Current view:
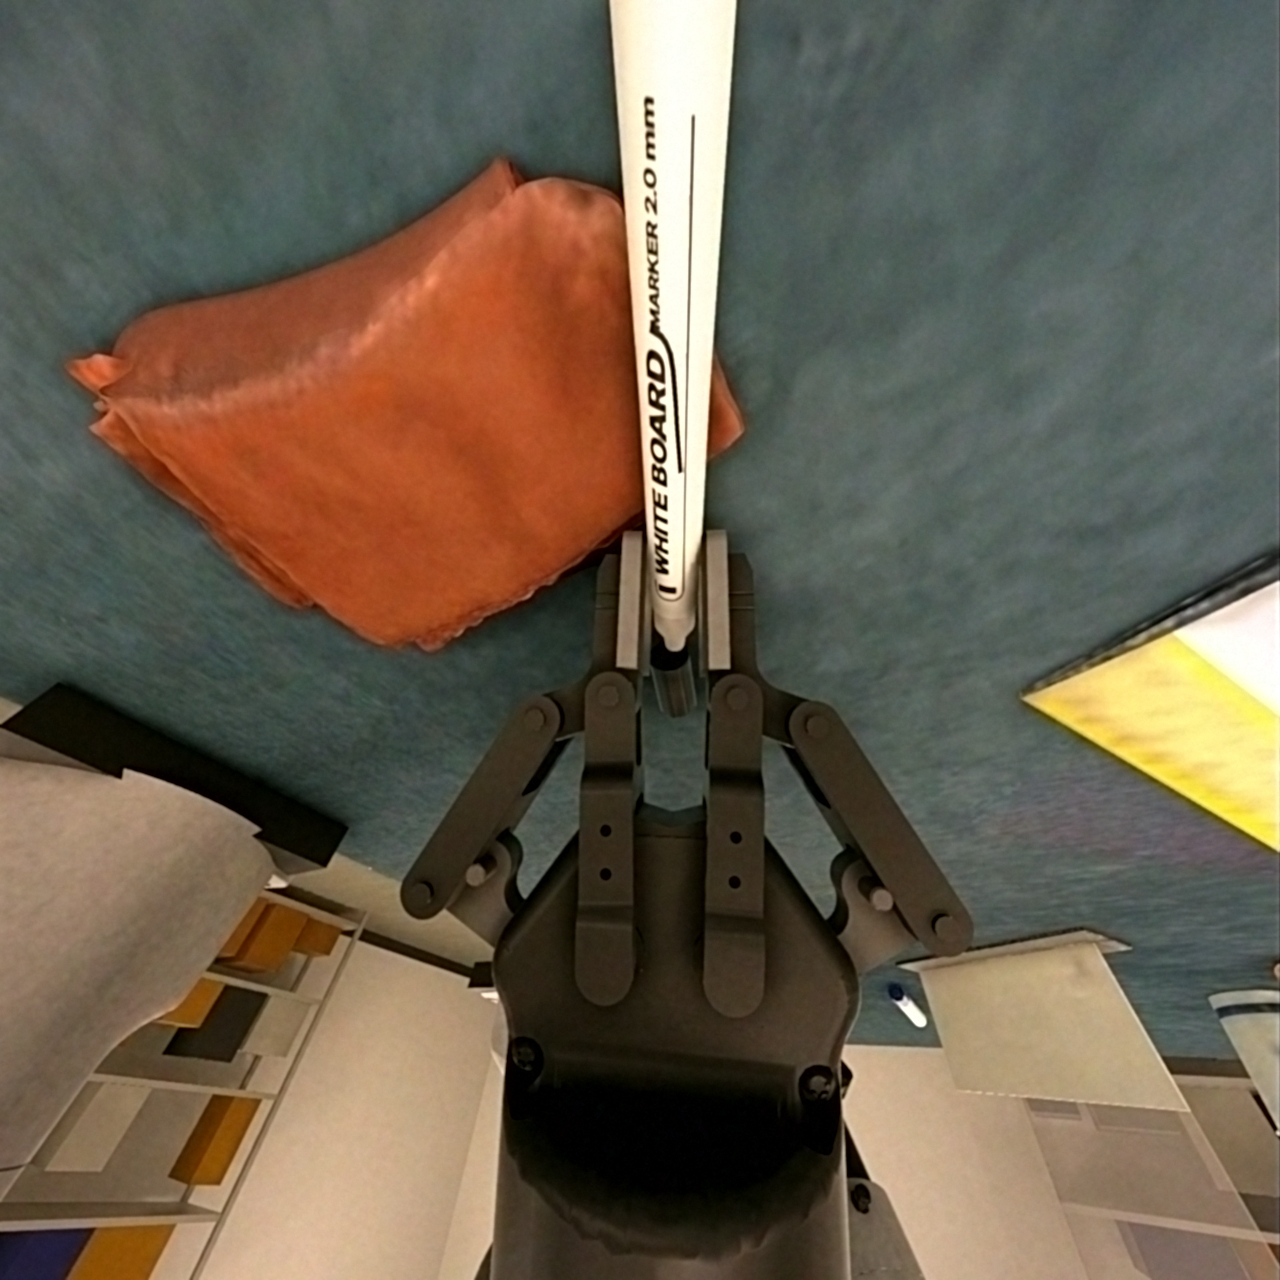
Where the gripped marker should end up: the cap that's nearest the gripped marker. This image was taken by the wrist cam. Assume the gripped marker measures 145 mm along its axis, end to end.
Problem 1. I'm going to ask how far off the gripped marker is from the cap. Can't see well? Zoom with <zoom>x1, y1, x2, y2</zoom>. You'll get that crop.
<zoom>620, 590, 740, 710</zoom>
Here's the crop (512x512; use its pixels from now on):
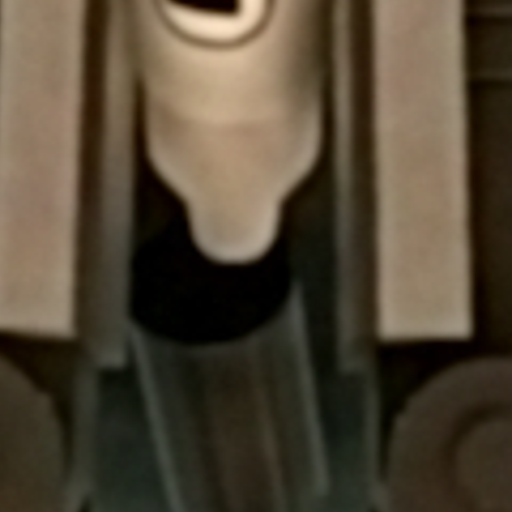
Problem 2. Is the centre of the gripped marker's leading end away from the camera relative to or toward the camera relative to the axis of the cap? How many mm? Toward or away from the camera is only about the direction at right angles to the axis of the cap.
Toward, 3.1 mm
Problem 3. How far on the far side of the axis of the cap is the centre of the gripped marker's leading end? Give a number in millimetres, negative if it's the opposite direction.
-3.1
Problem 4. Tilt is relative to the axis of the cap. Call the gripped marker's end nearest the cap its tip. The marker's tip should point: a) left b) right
b
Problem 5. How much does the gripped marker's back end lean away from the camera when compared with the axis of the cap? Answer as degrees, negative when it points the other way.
-2
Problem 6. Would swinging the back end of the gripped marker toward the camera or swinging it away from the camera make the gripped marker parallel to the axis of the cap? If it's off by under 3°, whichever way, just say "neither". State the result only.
neither
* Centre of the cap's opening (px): (207, 278)
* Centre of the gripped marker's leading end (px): (233, 275)
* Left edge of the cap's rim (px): (131, 292)
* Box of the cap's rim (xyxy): [131, 219, 284, 339]
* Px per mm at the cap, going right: 11.8
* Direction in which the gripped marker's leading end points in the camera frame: [0.06, 0.64, 0.77]
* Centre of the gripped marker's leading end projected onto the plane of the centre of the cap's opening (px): (238, 301)
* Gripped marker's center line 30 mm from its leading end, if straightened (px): (186, 11)
